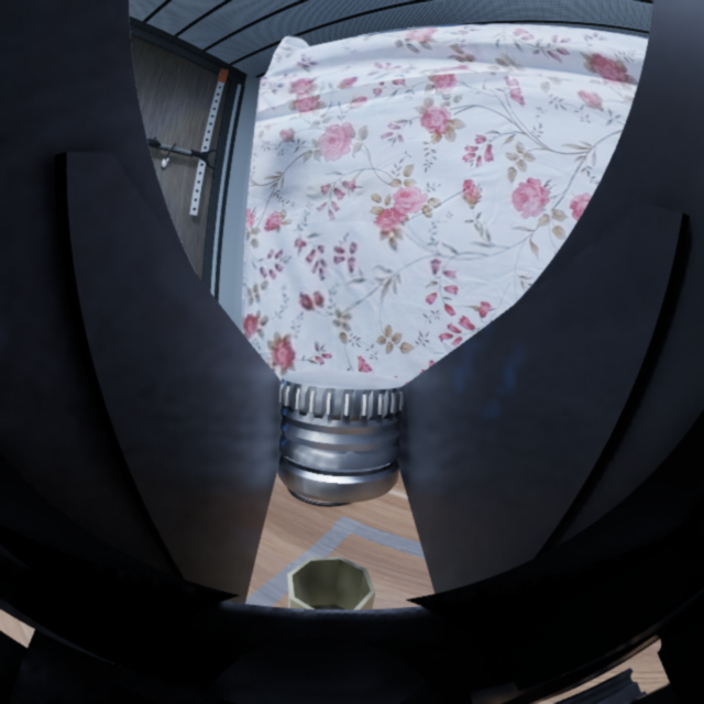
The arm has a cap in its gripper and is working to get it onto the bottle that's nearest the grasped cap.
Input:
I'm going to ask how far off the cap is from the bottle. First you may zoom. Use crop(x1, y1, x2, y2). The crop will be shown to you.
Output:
crop(100, 364, 440, 704)
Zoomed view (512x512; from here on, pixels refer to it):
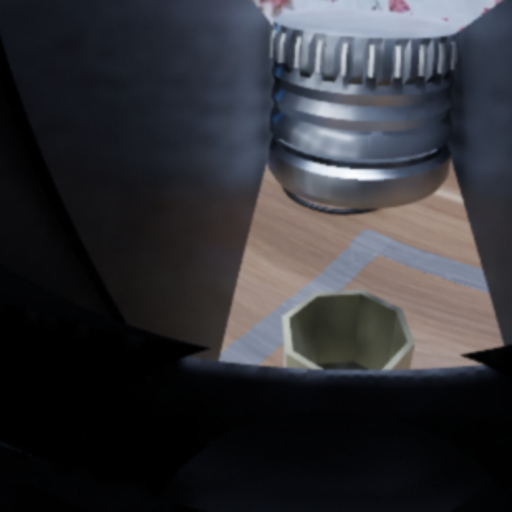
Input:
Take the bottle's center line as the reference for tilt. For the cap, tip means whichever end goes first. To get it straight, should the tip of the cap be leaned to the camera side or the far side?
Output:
Lean it 7° to the far side.
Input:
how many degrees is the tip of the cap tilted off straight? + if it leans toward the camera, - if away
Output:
+7°
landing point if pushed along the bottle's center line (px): [348, 308]
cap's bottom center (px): [358, 171]
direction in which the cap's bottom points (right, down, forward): [-0.06, 1.00, 0.05]
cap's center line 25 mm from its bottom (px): [364, 39]
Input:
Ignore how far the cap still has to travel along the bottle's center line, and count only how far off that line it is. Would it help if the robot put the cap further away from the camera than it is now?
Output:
No
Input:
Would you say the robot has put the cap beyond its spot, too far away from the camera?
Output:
Yes
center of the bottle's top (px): [347, 331]
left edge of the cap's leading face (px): [269, 164]
